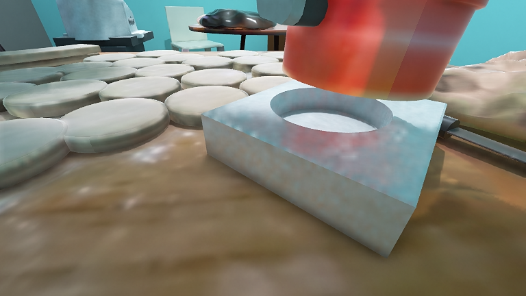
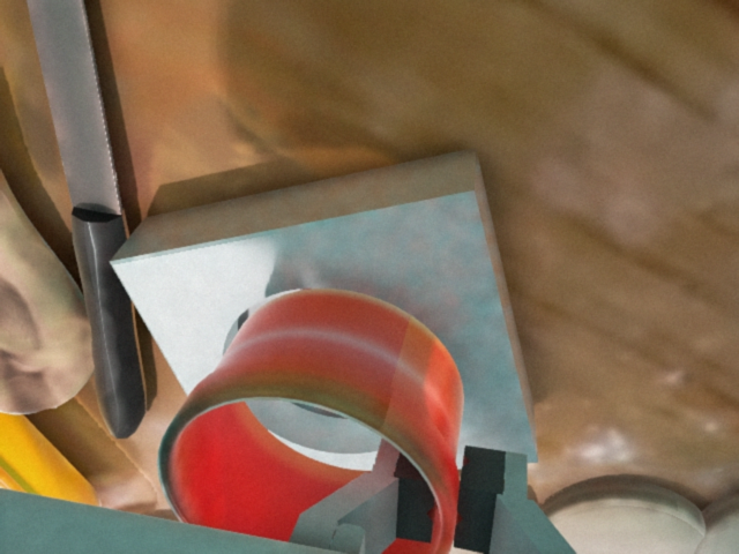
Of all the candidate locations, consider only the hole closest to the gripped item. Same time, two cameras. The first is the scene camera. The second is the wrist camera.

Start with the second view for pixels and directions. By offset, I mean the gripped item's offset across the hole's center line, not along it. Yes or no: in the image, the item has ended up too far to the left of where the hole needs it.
No
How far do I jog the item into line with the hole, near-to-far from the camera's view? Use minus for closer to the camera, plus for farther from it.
+18.2 mm
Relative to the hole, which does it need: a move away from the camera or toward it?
away
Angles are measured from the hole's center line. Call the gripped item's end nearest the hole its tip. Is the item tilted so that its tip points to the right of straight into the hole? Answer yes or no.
yes
